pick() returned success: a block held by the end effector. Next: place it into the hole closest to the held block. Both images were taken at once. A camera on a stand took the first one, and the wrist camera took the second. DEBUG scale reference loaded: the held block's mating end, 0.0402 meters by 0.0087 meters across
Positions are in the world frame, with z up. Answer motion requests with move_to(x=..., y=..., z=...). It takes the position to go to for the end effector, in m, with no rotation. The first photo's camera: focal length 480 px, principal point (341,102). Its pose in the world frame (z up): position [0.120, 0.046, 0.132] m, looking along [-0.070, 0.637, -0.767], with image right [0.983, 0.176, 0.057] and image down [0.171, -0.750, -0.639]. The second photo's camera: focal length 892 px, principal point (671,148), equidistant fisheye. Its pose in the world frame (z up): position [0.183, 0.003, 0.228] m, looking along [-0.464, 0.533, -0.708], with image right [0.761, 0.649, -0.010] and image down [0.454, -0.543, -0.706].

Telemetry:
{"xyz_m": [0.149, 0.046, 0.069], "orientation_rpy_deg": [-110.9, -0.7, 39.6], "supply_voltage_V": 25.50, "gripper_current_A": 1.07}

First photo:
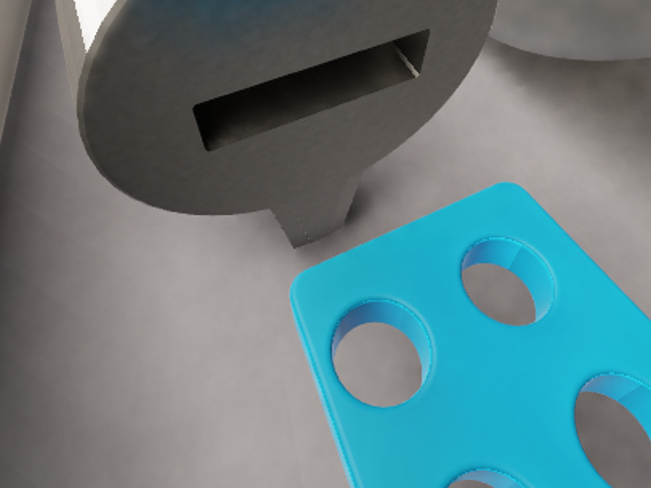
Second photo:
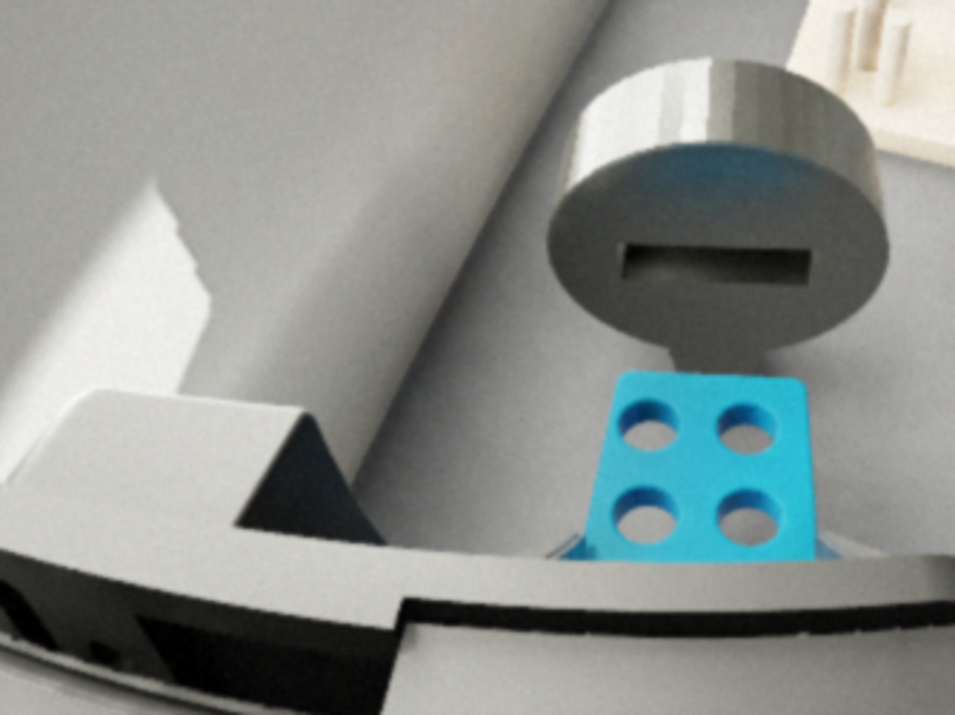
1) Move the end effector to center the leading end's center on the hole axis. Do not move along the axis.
move_to(x=0.149, y=0.046, z=0.072)
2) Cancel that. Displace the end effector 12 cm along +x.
move_to(x=0.269, y=0.046, z=0.069)
